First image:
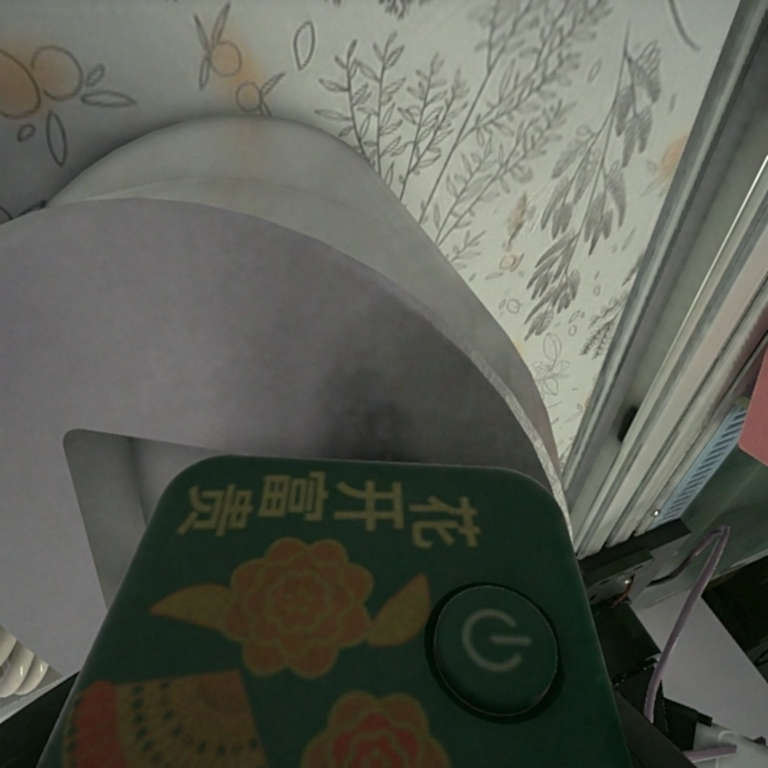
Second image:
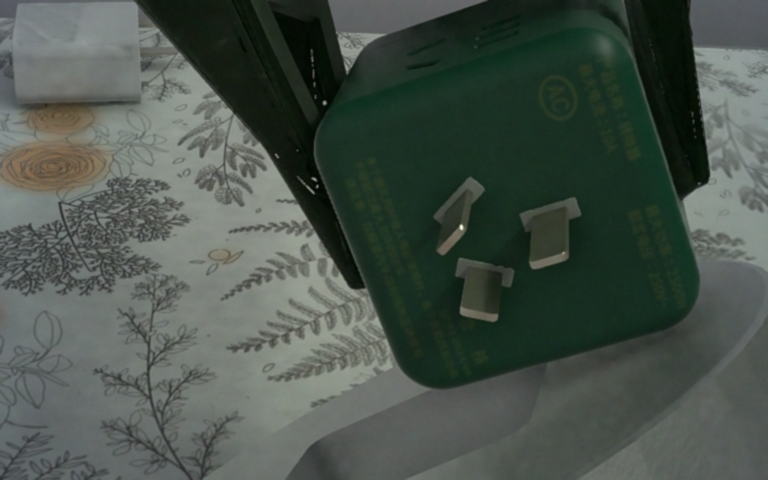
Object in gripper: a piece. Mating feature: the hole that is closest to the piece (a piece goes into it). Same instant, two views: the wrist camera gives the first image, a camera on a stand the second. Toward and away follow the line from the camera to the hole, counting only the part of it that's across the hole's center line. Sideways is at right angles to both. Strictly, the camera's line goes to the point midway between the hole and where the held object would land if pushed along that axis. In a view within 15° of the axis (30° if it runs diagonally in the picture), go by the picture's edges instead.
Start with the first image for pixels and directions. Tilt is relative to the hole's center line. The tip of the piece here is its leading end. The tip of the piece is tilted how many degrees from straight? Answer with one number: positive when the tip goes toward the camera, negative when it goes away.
+7.6°
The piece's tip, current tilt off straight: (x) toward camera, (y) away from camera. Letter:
x
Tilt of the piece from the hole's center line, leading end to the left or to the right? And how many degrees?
left, 11.5 degrees
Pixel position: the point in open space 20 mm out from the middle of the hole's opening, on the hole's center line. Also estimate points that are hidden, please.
x=162, y=638
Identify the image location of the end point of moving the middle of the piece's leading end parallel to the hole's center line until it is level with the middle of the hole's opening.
x=373, y=527
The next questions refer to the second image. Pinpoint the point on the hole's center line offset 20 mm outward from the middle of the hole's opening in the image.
x=360, y=344
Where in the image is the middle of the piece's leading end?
x=558, y=304
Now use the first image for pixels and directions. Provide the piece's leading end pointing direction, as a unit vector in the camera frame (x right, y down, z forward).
[0.04, -0.63, 0.78]
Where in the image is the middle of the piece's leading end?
x=364, y=557
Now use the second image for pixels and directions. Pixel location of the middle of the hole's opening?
x=406, y=435
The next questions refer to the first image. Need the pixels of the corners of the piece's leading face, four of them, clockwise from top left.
x=203, y=445, x=529, y=461, x=478, y=637, x=248, y=625
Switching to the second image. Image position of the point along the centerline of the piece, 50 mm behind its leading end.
x=476, y=72
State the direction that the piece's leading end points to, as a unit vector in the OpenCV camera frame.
[0.35, 0.89, 0.31]
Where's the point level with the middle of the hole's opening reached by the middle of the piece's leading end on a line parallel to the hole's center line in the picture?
x=576, y=341
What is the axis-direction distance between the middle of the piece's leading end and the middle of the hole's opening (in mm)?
8.2 mm
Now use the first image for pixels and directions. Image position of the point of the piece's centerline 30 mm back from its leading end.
x=350, y=747
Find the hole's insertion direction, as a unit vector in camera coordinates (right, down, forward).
[0.17, -0.45, 0.87]
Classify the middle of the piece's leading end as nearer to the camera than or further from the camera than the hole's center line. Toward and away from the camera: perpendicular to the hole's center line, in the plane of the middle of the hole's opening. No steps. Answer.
nearer
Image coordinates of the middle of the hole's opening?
x=211, y=559
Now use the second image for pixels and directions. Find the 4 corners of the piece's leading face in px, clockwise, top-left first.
x=452, y=283, x=670, y=220, x=691, y=330, x=430, y=401
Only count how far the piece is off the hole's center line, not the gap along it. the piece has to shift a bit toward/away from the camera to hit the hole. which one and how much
toward, 7.6 mm
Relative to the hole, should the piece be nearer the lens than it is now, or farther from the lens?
Nearer
